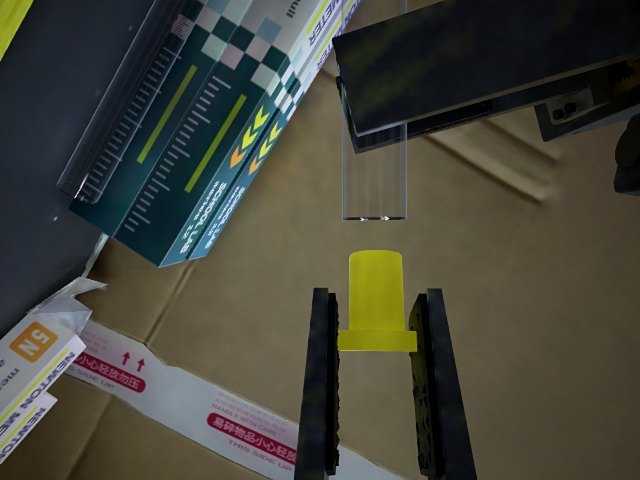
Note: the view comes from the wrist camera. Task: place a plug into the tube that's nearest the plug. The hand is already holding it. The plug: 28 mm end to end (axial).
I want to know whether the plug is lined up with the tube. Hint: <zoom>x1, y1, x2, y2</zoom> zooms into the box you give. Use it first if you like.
<zoom>280, 180, 460, 360</zoom>
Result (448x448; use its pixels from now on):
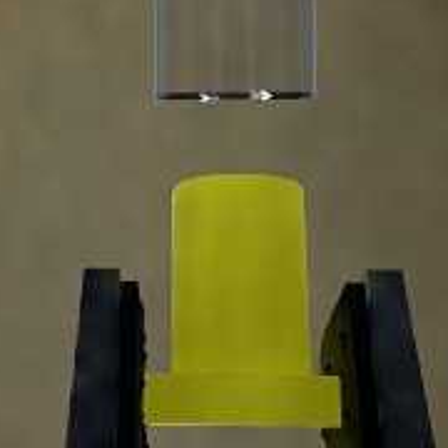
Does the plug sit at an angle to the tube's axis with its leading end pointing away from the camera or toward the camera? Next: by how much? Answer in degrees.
Away, 17 degrees
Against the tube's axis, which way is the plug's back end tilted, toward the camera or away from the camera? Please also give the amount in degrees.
Toward, 17 degrees
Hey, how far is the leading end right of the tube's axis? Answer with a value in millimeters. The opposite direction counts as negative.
0.3
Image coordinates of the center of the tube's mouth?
x=234, y=99
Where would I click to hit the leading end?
x=237, y=187
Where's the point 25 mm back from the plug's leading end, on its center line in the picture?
x=241, y=394
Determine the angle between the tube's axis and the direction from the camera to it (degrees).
89 degrees
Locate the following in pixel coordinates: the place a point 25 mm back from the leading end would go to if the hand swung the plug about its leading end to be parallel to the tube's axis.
x=237, y=387
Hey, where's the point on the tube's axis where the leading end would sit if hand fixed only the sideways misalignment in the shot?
x=234, y=191
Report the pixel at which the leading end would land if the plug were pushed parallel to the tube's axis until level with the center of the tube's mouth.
x=237, y=99
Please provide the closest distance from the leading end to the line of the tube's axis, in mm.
5.3 mm
